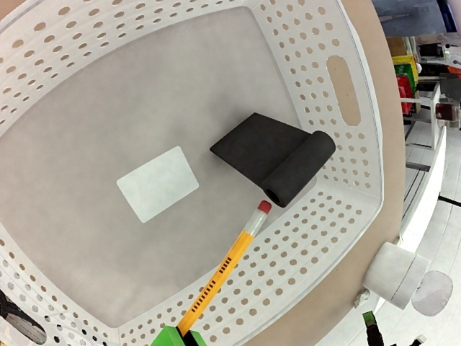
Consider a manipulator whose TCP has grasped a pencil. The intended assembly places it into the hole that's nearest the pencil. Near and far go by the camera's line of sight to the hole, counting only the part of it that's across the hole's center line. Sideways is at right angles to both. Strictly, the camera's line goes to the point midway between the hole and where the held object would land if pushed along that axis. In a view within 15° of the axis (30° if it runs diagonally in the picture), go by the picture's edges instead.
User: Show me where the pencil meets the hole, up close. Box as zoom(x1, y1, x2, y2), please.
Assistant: zoom(210, 160, 310, 260)
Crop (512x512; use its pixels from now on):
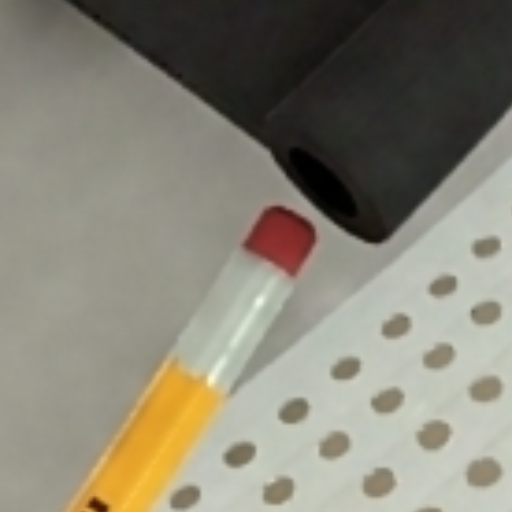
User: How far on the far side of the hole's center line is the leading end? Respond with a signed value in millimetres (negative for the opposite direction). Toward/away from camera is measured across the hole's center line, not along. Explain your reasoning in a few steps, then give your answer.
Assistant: Leading end at (295, 217), hole at (322, 183)
Gap along the axis ≈ 3.3 mm
Pushed straight in, it lands at (317, 195)
Its miss has a component of 13.0 px away from the camera
Scale that way ≈ 2.68 px/mm
Offset = 13.0 / 2.68 = 4.9 mm
=> 4.9
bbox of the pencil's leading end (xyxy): [269, 200, 322, 233]
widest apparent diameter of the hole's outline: 94 px
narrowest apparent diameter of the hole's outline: 27 px
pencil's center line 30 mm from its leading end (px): (143, 458)
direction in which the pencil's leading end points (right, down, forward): [0.54, -0.82, 0.21]
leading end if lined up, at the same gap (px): (300, 205)
